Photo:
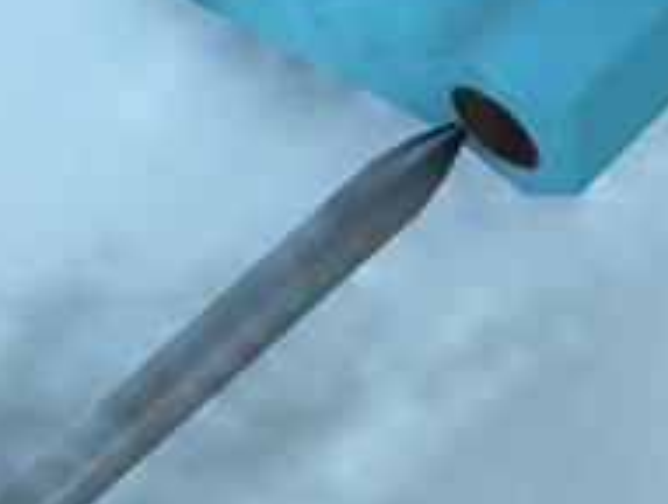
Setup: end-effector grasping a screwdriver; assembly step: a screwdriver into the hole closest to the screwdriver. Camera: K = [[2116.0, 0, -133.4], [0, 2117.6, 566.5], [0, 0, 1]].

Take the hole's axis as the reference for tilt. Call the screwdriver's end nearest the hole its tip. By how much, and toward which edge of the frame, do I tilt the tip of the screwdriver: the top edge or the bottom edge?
2° toward the top edge
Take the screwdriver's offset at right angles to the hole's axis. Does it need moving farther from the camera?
No.
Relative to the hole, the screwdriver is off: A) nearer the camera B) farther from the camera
B
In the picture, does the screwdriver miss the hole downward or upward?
It misses upward in the picture.
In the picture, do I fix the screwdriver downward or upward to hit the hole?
Fix it downward in the picture.
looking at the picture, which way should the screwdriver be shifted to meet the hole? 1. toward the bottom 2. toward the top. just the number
1
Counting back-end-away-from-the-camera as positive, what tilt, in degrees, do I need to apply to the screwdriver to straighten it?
-4 degrees
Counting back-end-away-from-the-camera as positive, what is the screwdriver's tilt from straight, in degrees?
4 degrees
